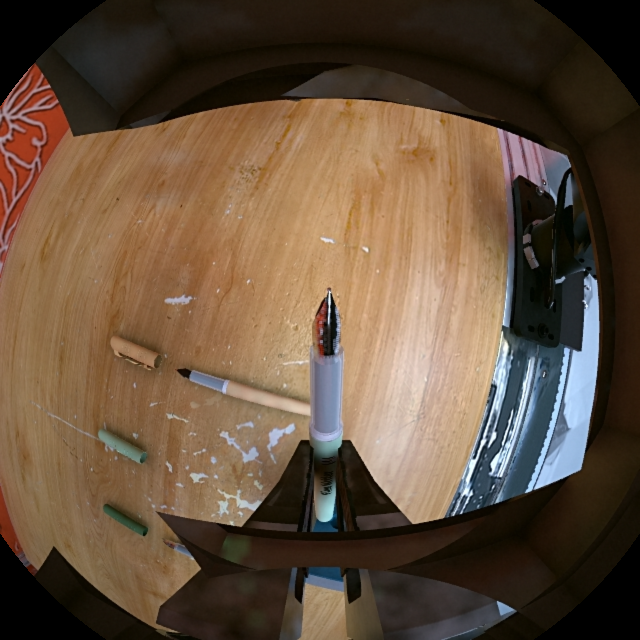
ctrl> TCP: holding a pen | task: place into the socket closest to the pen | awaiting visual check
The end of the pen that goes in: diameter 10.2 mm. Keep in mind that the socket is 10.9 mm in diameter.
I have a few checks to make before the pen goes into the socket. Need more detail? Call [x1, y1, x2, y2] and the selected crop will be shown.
[270, 480, 370, 580]
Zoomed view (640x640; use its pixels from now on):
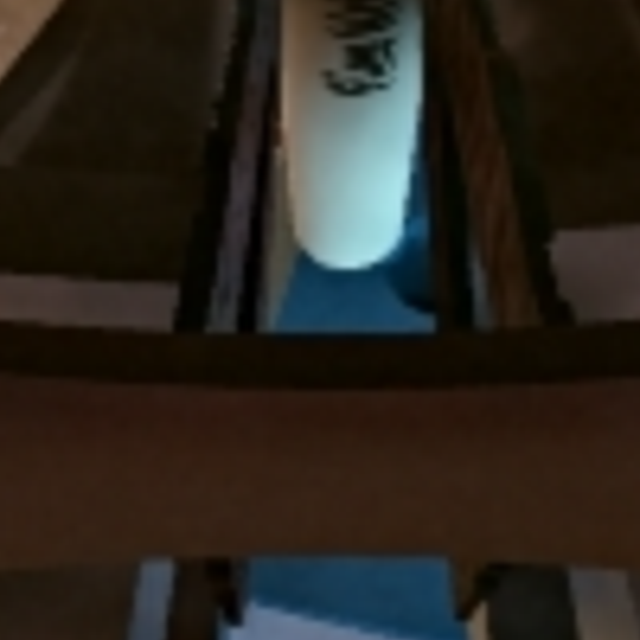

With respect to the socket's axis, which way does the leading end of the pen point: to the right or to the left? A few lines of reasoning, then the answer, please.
Leading end at (347, 226)
30 mm back along its center line: (350, 82)
If it were straight, that would be at (374, 87)
The difference has a component of 24.3 px to the left
At about 13.56 px/mm, that's 24.3 / 13.56 = 1.8 mm
Its tail end leans asin(1.8 / 30) = 3° that way, so its leading end points to the right
Final answer: right

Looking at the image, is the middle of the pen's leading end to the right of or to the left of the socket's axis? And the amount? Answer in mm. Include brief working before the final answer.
Leading end at (347, 226), socket at (444, 264)
Gap along the axis ≈ 4.4 mm
Pushed straight in, it lands at (344, 243)
Its miss has a component of 102.5 px to the left
Scale that way ≈ 11.24 px/mm
Offset = 102.5 / 11.24 = 9.1 mm
Final answer: left, 9.1 mm

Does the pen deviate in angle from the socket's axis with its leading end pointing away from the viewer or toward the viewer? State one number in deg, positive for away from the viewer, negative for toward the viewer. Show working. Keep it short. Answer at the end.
If it were straight, the pen would be seen about 22° from end-on
It's seen about 22° from end-on
Its tail end leans 22 - 22 = 0°
Final answer: 0
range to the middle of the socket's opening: 16.5 cm
